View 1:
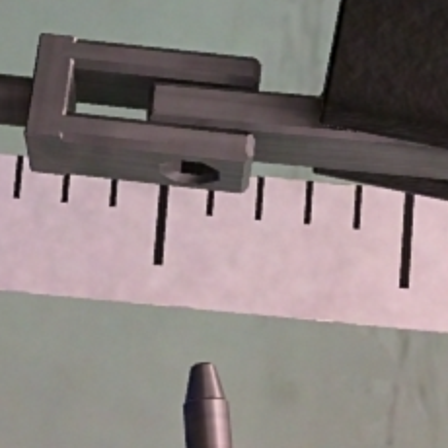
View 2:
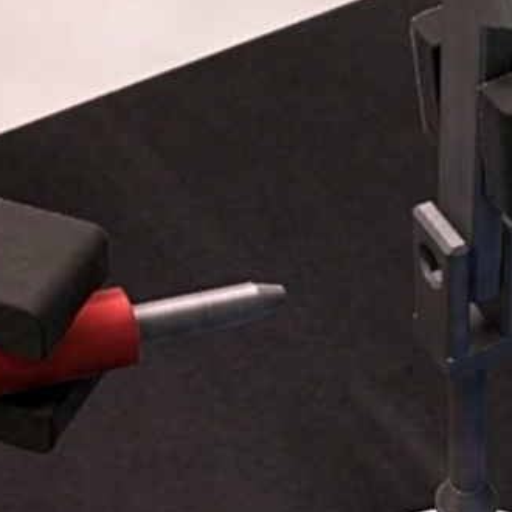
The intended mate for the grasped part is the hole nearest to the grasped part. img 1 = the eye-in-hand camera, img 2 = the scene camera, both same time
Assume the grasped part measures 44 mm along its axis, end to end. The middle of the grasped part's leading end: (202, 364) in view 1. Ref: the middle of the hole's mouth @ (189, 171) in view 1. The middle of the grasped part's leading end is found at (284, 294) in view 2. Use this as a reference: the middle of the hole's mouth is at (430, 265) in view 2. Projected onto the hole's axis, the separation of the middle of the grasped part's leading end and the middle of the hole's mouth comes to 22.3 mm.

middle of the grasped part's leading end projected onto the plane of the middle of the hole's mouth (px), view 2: (429, 244)
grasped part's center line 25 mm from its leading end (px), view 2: (101, 332)
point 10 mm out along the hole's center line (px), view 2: (367, 287)
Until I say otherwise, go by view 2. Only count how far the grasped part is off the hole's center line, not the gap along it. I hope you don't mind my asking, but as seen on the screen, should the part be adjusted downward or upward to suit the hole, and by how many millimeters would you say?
Downward, 2.8 mm
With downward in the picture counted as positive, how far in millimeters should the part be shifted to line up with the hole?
+2.8 mm
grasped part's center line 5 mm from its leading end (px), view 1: (206, 410)
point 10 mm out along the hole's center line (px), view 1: (180, 254)
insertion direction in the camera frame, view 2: [0.86, -0.35, 0.38]
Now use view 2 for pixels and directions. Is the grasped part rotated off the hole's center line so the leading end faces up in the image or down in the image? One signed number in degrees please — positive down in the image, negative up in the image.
6.9
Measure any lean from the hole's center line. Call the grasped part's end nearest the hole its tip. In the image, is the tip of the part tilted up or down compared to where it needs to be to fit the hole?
down
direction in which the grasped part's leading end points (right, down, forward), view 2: [0.83, -0.23, 0.51]
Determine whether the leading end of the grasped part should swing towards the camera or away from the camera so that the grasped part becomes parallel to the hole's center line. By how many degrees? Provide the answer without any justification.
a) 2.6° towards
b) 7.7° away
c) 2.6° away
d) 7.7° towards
d
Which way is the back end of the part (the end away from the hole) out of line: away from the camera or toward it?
Toward it
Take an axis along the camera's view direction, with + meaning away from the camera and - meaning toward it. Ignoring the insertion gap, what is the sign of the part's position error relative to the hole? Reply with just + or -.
-
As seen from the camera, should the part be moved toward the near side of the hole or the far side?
far
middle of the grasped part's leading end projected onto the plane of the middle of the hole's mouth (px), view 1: (222, 174)
